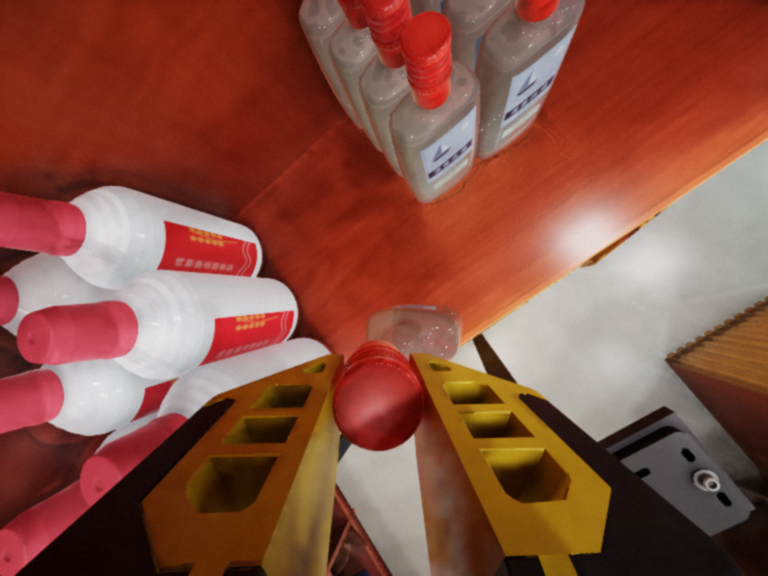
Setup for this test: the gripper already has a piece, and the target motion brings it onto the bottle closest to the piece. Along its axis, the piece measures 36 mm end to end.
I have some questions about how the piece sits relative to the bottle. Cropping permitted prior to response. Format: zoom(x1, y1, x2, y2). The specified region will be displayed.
zoom(270, 250, 450, 430)
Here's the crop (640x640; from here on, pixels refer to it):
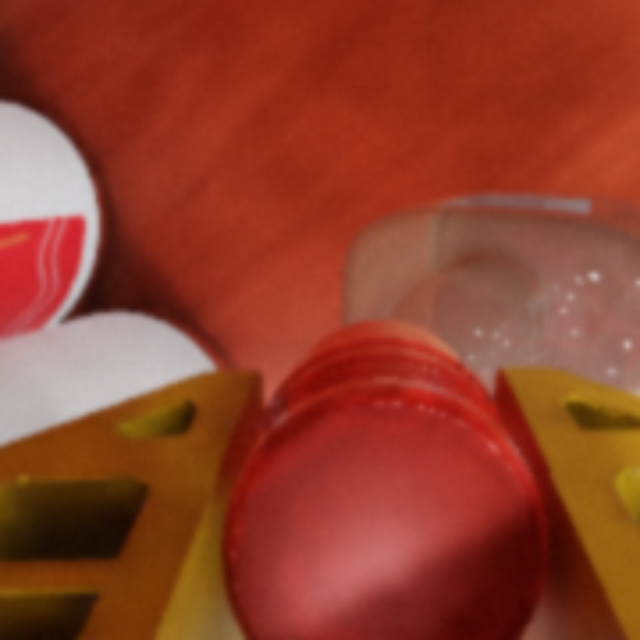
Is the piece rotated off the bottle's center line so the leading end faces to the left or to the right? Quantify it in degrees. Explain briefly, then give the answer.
Leading end at (380, 420)
30 mm back along its center line: (384, 521)
If it were straight, that would be at (275, 522)
The difference has a component of 104.5 px to the right
At about 12.96 px/mm, that's 104.5 / 12.96 = 8.1 mm
Its tail end leans asin(8.1 / 30) = 16° that way, so its leading end points to the left
=> 16° left
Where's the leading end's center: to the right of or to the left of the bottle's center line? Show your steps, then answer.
Leading end at (380, 420), bottle at (452, 347)
Gap along the axis ≈ 30.9 mm
Pushed straight on, it lands at (440, 361)
Its miss has a component of 12.0 px to the left
Scale that way ≈ 7.44 px/mm
Offset = 12.0 / 7.44 = 1.6 mm
=> left
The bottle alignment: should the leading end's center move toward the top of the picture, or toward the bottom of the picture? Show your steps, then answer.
Leading end at (380, 420), bottle at (452, 347)
Gap along the axis ≈ 30.9 mm
Pushed straight on, it lands at (440, 361)
Its miss has a component of 14.6 px toward the bottom of the picture
Scale that way ≈ 7.61 px/mm
Offset = 14.6 / 7.61 = 1.9 mm
=> up
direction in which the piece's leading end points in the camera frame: [-0.03, 0.03, 1.00]
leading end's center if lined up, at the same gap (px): (395, 402)
